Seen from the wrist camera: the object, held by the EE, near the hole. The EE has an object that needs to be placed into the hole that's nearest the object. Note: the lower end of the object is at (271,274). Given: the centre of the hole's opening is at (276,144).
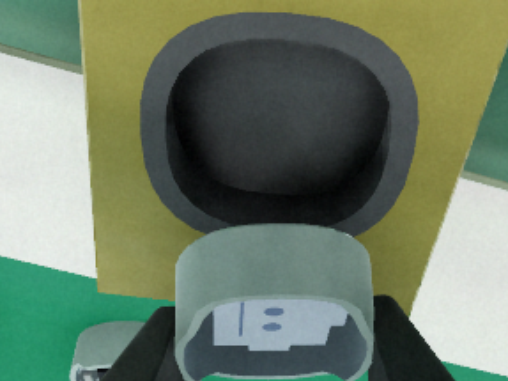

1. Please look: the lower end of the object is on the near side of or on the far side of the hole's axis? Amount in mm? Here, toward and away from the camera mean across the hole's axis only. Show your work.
Leading end at (271,274), hole at (276,144)
Gap along the axis ≈ 12.4 mm
Pushed straight in, it lands at (277,205)
Its miss has a component of 60.8 px to the far side
Scale that way ≈ 5.4 px/mm
Offset = 60.8 / 5.4 = 11.3 mm
Answer: far side, 11.3 mm
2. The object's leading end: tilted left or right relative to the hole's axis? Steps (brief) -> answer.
Leading end at (271,274)
10 mm back along its center line: (273,345)
If it were straight, that would be at (266,335)
The difference has a component of 8.3 px right
At about 7.91 px/mm, that's 8.3 / 7.91 = 1.0 mm
Its tail end leans asin(1.0 / 10) = 6° that way, so its leading end points left
Answer: left
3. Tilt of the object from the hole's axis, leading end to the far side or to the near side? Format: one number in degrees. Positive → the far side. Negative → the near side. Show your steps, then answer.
If it were straight, the object would be seen about 50° from end-on
It's seen about 64° from end-on
Its tail end leans 64 - 50 = 14° to the far side, so its leading end points to the near side
Answer: -14
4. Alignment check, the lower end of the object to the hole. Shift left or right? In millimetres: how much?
left, 0.8 mm
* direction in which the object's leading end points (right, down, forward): [-0.01, -0.93, 0.37]
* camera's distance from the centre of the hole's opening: 12.9 cm
